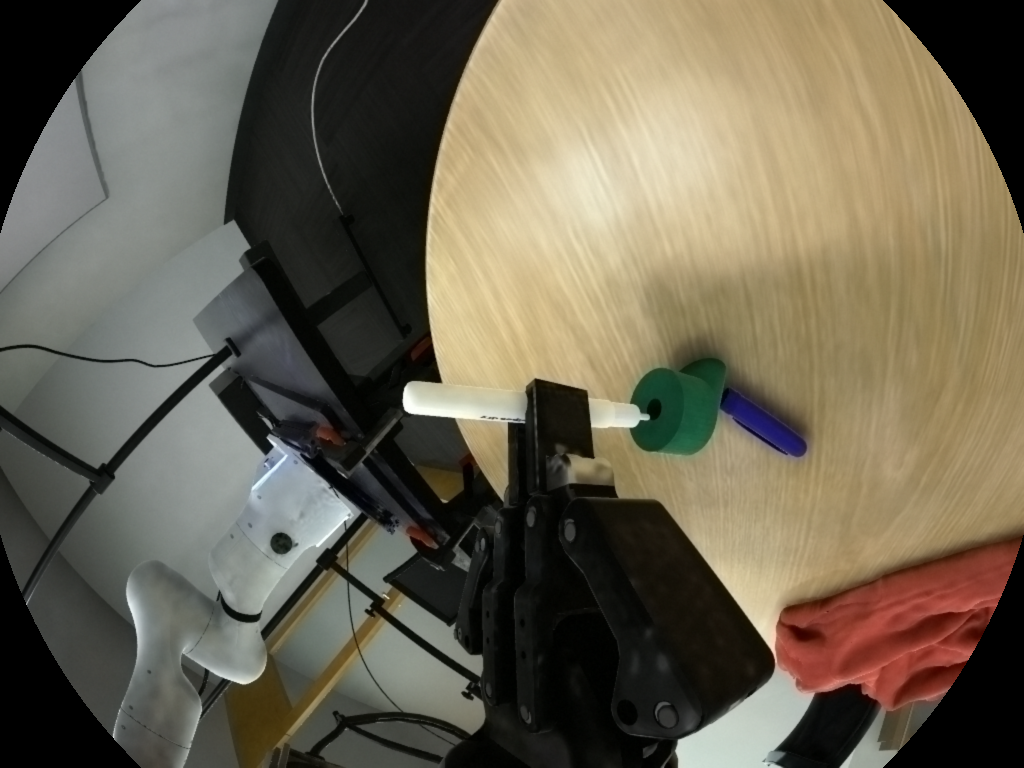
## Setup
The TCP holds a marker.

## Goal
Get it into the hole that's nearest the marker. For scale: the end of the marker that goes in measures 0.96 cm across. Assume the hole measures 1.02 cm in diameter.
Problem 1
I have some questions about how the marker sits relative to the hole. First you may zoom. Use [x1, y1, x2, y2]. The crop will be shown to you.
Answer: [590, 360, 700, 470]
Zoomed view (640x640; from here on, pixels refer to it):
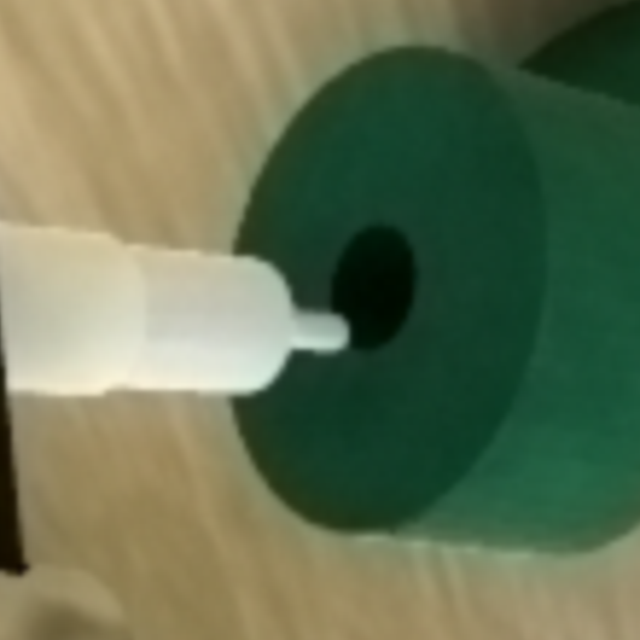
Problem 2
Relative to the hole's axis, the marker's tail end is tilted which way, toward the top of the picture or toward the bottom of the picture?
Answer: down
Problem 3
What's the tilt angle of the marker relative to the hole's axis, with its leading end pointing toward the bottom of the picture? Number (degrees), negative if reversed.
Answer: -4
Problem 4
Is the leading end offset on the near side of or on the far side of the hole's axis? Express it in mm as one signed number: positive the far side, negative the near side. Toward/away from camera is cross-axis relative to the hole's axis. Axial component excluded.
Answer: -5.9
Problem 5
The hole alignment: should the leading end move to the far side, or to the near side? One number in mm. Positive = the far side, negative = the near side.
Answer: +5.9
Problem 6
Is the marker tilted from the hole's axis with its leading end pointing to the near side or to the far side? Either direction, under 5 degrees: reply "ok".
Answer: far side
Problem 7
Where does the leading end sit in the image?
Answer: (343, 333)
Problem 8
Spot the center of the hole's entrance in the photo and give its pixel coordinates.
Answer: (372, 287)
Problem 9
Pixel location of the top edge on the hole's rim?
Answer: (384, 223)
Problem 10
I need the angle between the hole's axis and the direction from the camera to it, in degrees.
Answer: 49
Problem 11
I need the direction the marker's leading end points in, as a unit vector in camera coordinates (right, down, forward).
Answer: [0.90, 0.10, 0.43]
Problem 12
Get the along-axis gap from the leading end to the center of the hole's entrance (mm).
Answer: 7.1
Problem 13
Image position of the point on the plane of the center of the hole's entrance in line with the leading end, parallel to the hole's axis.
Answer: (411, 345)
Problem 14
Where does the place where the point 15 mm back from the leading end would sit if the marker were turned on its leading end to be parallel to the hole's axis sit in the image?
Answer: (188, 303)
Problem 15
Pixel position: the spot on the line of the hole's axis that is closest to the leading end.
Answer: (305, 273)
